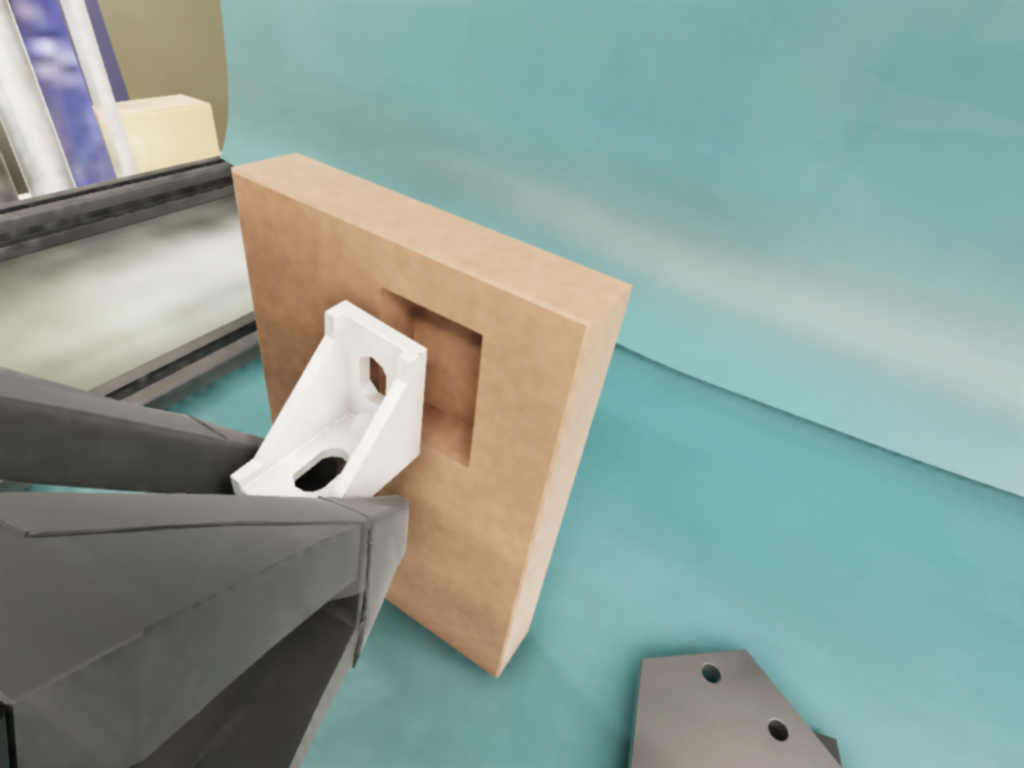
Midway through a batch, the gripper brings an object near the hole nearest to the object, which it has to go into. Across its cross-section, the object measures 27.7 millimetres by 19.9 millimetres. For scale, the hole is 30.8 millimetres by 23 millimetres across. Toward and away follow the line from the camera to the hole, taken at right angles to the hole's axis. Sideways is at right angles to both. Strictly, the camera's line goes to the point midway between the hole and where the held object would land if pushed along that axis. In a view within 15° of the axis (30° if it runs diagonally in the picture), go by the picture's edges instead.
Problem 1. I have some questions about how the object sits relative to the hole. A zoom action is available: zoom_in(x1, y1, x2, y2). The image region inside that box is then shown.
zoom_in(140, 160, 520, 540)
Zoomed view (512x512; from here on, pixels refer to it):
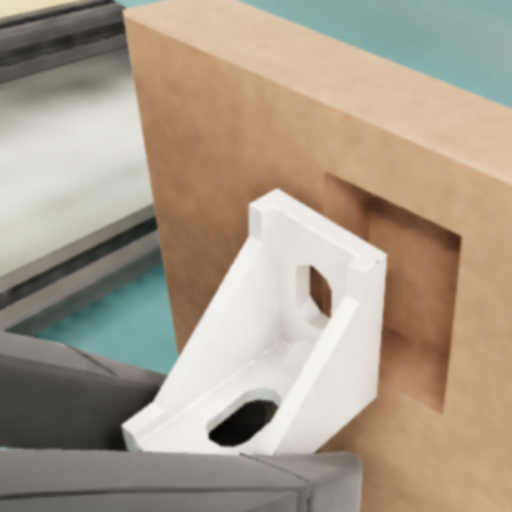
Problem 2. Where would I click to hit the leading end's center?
[327, 297]
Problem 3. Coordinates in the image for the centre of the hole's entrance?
[384, 298]
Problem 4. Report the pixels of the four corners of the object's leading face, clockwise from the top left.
[272, 185], [391, 255], [377, 397], [276, 331]
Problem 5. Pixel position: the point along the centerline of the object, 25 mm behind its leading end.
[181, 406]
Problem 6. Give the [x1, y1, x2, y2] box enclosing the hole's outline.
[320, 168, 466, 415]
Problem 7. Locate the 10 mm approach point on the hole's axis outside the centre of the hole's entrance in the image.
[335, 334]
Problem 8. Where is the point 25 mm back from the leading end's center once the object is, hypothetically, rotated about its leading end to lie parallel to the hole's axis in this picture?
[179, 397]
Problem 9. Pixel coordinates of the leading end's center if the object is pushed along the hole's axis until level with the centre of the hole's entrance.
[342, 287]
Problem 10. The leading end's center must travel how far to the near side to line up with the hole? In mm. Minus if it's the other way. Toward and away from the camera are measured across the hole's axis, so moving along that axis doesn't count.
+6.2
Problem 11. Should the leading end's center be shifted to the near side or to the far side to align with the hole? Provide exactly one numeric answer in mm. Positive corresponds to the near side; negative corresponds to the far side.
+6.2
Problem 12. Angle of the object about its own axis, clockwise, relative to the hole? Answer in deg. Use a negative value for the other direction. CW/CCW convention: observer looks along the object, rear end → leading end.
+5
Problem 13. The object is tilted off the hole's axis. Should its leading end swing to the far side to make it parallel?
yes
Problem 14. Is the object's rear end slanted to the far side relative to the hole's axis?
yes
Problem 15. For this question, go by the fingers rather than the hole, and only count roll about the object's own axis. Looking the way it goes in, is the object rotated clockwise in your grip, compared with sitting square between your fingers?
Yes
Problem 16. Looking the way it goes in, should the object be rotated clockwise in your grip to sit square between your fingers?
No
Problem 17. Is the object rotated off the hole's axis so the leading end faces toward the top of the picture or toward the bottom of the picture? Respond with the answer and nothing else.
up
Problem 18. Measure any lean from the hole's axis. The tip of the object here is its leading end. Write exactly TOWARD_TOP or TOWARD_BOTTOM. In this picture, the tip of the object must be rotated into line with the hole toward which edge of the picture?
TOWARD_BOTTOM
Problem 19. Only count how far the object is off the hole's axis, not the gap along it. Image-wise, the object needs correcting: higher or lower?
Lower
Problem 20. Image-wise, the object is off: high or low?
High
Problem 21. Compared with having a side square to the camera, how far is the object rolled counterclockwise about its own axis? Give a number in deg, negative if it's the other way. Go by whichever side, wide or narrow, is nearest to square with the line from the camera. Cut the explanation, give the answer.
+34
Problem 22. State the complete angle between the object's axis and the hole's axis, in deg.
3 degrees
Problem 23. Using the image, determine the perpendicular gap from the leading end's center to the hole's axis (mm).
7.7 mm
